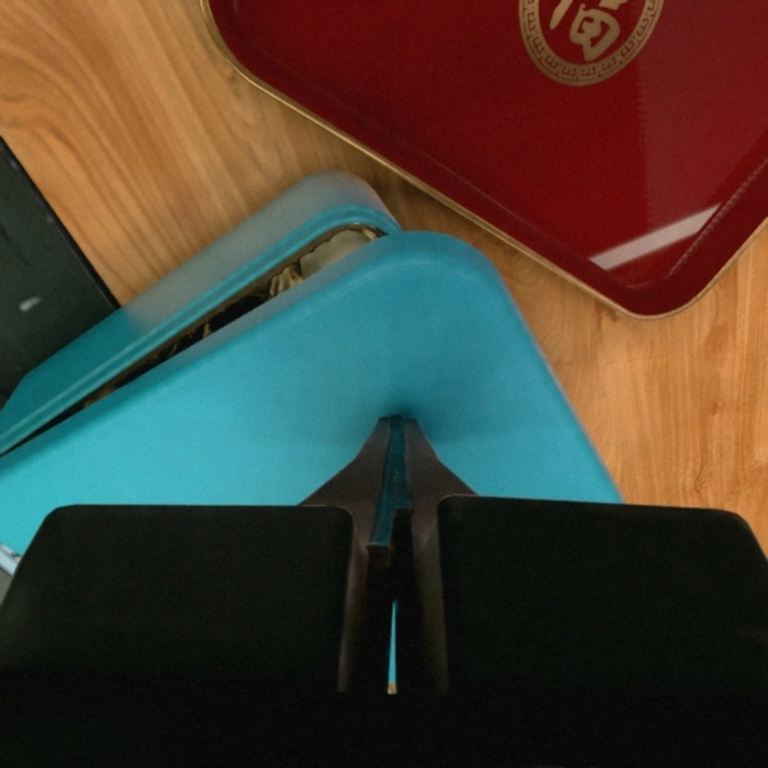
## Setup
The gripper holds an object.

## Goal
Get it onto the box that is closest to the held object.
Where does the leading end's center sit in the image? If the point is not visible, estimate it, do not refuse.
(347, 535)
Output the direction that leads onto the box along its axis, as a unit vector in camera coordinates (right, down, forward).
[-0.19, -0.53, 0.83]
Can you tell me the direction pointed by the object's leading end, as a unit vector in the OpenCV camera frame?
[0.00, -0.64, 0.76]
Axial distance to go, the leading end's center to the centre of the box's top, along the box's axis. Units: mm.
25.3 mm
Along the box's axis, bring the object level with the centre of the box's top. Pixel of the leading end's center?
(338, 488)
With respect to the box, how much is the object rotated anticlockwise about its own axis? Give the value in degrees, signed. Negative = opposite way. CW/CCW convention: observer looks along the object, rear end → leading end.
+1.4
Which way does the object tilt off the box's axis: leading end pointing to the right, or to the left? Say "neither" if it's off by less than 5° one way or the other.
Right
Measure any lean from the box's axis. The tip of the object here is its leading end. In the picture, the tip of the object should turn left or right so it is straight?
left
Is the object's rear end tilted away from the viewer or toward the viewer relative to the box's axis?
Away
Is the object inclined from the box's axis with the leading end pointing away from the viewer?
No
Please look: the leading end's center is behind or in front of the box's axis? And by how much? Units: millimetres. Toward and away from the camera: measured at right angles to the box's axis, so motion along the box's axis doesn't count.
In front, 7.4 mm
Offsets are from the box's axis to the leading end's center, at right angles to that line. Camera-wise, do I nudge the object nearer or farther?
farther
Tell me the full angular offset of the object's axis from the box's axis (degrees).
13.1°
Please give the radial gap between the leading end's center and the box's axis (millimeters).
16.4 mm
